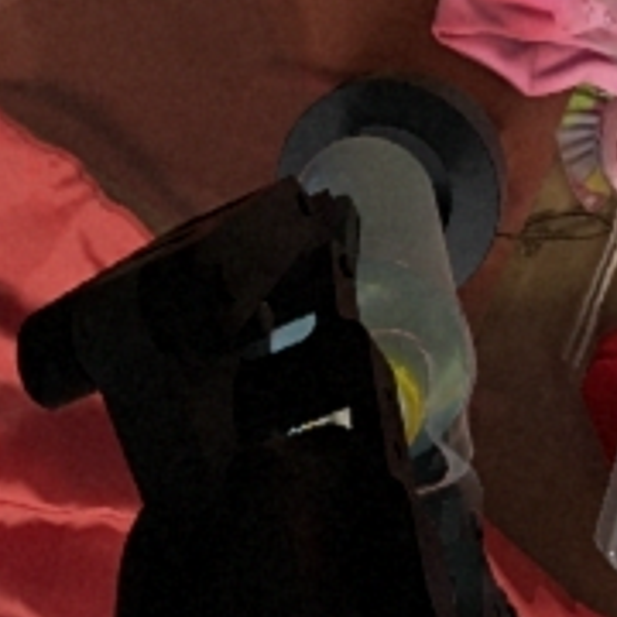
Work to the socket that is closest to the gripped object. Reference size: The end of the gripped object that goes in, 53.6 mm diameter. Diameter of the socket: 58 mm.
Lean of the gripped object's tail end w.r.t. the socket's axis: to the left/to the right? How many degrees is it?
15.9° right
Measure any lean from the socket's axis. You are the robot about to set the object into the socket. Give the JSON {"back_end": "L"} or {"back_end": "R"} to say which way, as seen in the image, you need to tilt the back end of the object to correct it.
{"back_end": "L"}
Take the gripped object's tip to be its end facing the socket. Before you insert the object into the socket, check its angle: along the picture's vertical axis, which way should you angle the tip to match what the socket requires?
Down
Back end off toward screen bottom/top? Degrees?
Toward screen bottom, 5.8°
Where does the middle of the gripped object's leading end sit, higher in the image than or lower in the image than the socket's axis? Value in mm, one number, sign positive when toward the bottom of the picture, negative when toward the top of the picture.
-3
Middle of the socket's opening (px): [382, 195]
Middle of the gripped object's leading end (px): [364, 200]
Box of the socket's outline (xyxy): [316, 125, 452, 264]
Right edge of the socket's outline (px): [452, 200]
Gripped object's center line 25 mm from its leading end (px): [364, 227]
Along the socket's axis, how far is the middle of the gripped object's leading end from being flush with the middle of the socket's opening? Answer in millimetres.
Hard to tell at this size: roughly 13 to 44 mm. A closer look would help.
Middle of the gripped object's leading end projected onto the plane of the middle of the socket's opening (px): [377, 186]
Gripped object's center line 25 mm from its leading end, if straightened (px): [344, 219]
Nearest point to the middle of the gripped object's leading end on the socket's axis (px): [369, 209]
